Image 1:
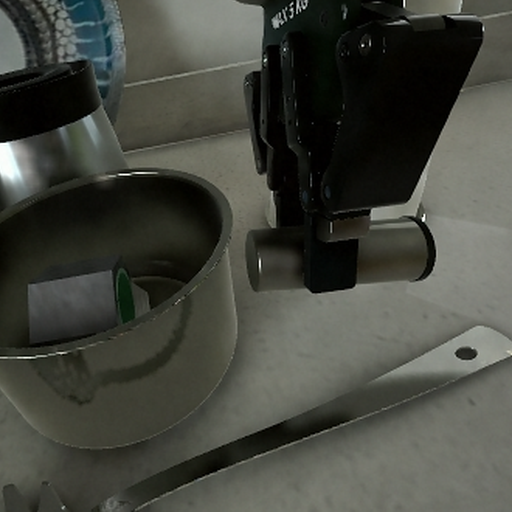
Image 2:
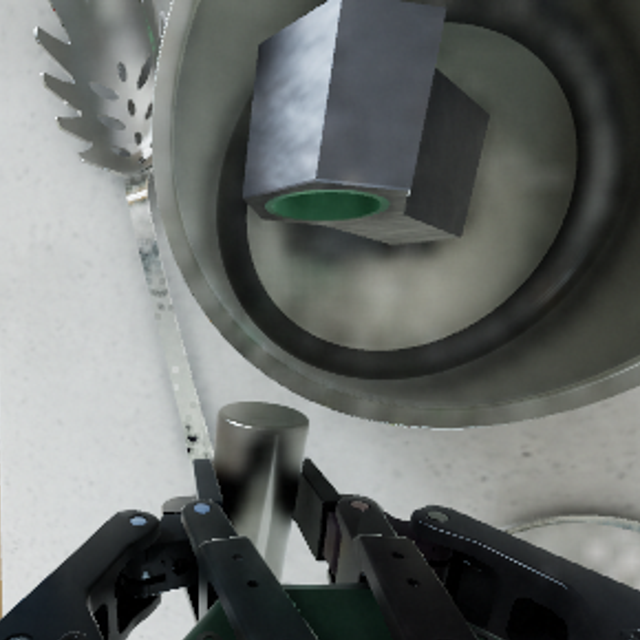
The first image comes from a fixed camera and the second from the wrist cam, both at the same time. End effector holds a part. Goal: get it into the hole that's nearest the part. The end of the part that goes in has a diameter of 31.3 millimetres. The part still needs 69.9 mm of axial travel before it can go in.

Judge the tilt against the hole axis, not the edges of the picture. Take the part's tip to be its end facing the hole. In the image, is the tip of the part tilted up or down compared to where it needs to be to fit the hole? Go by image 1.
up
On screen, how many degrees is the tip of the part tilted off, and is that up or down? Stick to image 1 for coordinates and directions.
5°, up
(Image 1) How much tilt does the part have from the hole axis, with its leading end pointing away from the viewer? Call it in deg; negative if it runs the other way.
-4
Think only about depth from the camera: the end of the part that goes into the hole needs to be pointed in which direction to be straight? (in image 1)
Away from the camera
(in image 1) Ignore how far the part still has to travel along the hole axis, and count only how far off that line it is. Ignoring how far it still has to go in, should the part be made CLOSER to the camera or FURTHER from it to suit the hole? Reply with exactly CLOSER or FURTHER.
FURTHER
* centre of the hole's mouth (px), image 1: [126, 303]
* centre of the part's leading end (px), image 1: [251, 261]
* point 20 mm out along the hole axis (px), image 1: [161, 297]
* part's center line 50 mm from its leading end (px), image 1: [350, 253]
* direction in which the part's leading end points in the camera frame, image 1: [-1.00, 0.08, -0.02]
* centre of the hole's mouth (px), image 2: [324, 207]
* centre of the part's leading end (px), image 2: [263, 413]
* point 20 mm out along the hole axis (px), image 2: [315, 268]
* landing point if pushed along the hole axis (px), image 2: [293, 186]
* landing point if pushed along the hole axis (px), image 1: [113, 285]
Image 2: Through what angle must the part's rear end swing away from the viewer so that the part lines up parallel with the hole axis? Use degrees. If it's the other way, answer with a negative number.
-7
